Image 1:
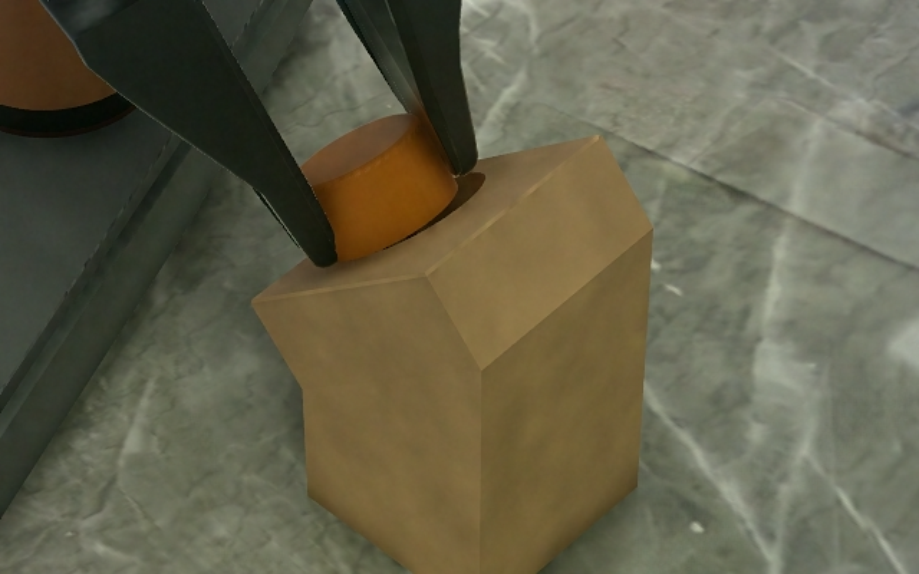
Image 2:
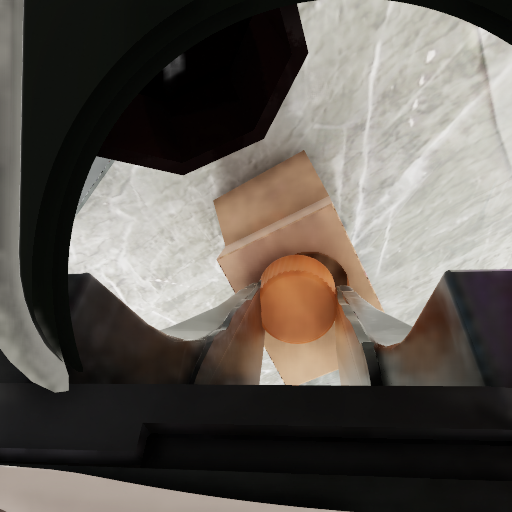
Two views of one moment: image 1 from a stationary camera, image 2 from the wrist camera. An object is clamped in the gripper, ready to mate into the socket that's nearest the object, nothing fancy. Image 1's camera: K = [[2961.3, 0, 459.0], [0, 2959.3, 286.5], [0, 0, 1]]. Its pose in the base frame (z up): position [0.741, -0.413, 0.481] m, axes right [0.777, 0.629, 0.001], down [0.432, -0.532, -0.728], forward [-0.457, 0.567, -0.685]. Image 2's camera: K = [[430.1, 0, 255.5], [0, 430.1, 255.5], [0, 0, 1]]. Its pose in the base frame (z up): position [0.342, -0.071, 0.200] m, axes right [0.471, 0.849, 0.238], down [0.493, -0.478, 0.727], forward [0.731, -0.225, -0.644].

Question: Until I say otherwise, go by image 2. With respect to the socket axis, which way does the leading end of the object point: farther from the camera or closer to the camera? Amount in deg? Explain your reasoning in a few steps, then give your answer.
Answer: If it were straight, the object would be seen about 20° from end-on
It's seen about 24° from end-on
Its tail end leans 24 - 20 = 4° farther from the camera, so its leading end points closer to the camera
So: closer, 4 degrees
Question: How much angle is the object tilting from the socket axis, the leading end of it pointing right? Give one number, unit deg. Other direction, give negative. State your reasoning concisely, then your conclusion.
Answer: Leading end at [296, 290]
10 mm back along its center line: [296, 302]
If it were straight, that would be at [296, 300]
The difference has a component of 0.3 px right
At about 2.89 px/mm, that's 0.3 / 2.89 = 0.1 mm
Its tail end leans asin(0.1 / 10) = 1° that way, so its leading end points left
So: -1
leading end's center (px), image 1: [391, 219]
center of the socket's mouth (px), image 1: [417, 213]
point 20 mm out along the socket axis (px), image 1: [364, 123]
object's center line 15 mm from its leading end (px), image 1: [353, 152]
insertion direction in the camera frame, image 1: [0.49, 0.84, 0.25]
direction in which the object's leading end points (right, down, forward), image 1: [0.46, 0.83, 0.32]
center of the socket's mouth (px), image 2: [309, 289]
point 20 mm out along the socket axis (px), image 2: [310, 310]
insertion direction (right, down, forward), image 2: [0.11, -0.26, 0.96]
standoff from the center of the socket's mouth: 1.6 mm
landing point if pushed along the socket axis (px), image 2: [296, 289]
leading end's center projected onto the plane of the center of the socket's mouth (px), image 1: [395, 227]
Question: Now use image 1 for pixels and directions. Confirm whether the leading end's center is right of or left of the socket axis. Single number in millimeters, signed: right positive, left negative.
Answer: -4.8
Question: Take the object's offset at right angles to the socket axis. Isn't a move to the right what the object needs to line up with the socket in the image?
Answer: Yes
